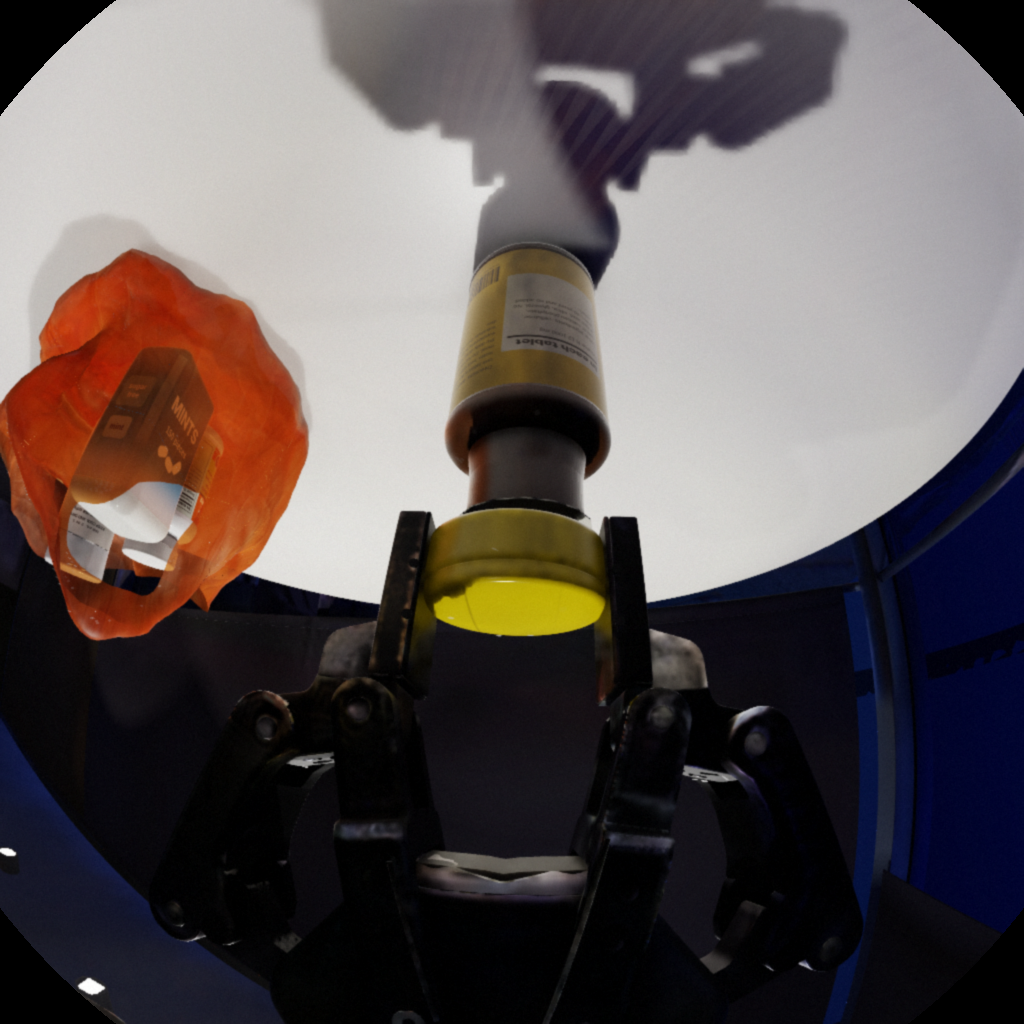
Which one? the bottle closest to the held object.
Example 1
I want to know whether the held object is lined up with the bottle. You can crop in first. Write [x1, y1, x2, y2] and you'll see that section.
[380, 350, 700, 670]
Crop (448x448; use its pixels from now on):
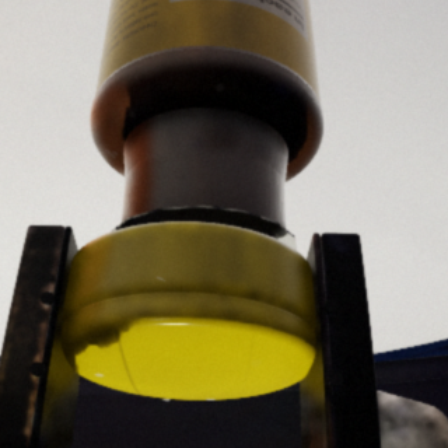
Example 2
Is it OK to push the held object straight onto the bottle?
No. Swing the held object's back end 5° farther from the camera, pivoting on its leading end. Shift the held object 2 mm right and 16 mm farther from the camera. Then slide it straight on.
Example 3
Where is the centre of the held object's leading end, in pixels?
[191, 284]
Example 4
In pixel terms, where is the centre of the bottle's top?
[202, 251]
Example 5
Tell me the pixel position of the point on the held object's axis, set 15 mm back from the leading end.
[187, 372]
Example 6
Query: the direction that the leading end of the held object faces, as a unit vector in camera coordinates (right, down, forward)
[0.04, -0.86, 0.51]
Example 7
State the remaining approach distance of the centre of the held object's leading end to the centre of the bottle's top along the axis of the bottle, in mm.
13 mm
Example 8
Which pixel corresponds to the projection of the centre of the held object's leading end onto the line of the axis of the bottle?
[200, 314]
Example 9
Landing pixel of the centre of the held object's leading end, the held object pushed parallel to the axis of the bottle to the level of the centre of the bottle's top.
[193, 213]
